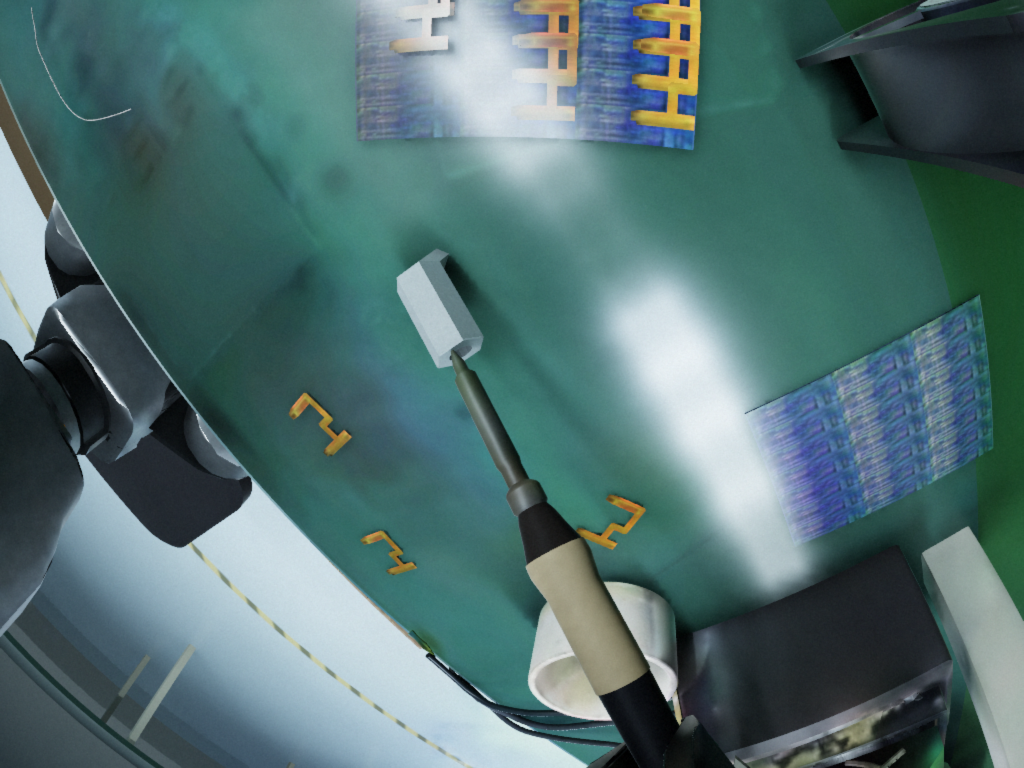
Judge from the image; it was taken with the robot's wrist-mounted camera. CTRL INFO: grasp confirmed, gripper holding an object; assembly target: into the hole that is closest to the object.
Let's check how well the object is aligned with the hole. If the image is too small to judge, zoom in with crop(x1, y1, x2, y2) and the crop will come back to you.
crop(380, 300, 490, 410)
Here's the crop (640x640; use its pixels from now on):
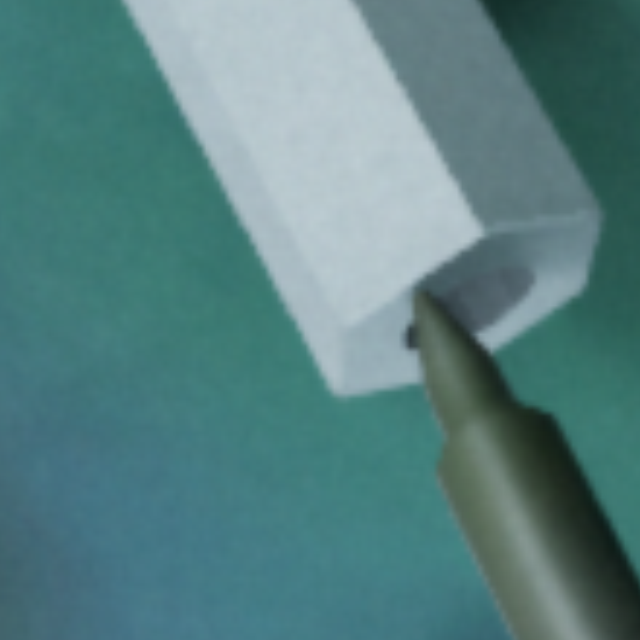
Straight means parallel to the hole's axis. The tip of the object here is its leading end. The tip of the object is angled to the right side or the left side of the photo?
It is angled to the right side.
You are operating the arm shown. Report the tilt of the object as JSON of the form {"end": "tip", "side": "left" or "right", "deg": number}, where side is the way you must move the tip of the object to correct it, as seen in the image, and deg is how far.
{"end": "tip", "side": "left", "deg": 2}
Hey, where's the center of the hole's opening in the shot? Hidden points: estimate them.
(469, 309)
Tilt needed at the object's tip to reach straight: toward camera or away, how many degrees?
Toward, 11°
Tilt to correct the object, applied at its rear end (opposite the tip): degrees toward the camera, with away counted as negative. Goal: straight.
-11°
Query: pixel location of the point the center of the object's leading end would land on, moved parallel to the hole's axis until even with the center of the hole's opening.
(413, 284)
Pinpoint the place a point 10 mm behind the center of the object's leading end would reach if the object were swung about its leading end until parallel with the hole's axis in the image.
(496, 433)
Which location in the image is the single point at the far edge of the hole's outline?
(481, 331)
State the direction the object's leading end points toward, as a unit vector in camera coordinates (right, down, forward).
[-0.43, -0.79, 0.43]
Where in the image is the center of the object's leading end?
(420, 296)
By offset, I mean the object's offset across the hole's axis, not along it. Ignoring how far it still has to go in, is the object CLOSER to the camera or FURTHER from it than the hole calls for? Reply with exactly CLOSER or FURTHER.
CLOSER
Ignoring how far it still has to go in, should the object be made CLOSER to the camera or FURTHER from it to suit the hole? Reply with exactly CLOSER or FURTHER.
FURTHER
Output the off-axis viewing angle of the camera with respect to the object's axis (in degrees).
58 deg
